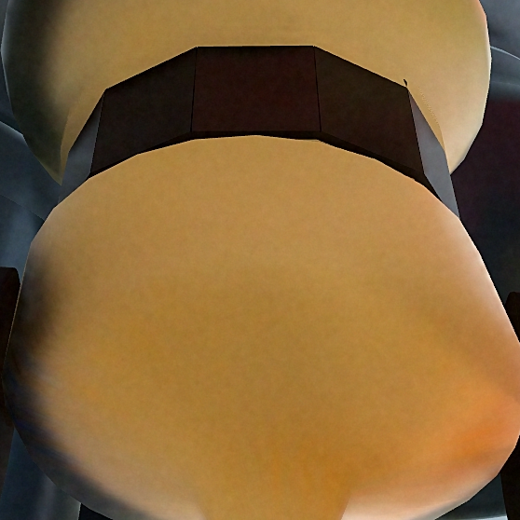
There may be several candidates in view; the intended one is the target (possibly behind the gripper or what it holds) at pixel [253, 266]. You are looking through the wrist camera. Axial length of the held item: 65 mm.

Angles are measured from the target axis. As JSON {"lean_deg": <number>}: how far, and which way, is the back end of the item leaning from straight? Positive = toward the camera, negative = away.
{"lean_deg": 9}
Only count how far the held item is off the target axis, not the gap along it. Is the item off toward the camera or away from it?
away
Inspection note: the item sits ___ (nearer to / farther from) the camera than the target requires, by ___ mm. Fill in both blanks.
Farther from, 2 mm
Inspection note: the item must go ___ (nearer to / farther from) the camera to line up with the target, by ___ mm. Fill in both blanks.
Nearer to, 2 mm
